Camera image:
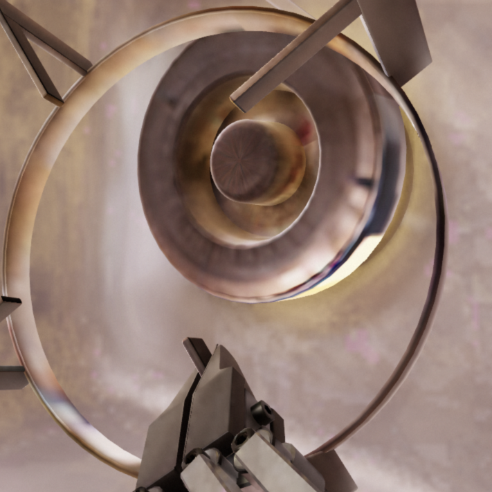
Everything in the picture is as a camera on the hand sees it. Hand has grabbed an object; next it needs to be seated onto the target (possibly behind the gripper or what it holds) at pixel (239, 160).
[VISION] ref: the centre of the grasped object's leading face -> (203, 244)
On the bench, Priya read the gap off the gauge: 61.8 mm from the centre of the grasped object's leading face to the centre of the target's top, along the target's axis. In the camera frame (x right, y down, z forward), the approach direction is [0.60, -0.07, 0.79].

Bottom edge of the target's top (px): (235, 272)
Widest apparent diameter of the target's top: 229 px
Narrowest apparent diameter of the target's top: 190 px
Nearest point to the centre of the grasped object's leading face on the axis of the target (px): (159, 151)
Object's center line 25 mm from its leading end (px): (173, 232)
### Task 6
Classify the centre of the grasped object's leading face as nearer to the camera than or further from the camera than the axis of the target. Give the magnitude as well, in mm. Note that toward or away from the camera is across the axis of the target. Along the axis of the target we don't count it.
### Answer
24 mm nearer
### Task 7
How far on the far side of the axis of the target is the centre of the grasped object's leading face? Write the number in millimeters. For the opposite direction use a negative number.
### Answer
-24
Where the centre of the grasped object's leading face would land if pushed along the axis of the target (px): (279, 238)
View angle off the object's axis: 28°
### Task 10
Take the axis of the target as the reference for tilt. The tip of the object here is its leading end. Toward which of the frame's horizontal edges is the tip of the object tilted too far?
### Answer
Toward the bottom edge
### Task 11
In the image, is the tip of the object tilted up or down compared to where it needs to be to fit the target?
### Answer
down
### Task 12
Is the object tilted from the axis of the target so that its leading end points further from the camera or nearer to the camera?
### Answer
Further
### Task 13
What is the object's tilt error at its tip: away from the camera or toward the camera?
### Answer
The tip is off by 9° away from the camera.
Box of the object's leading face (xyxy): [25, 25, 448, 482]
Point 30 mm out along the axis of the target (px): (203, 156)
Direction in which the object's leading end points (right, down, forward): [0.45, 0.14, 0.88]
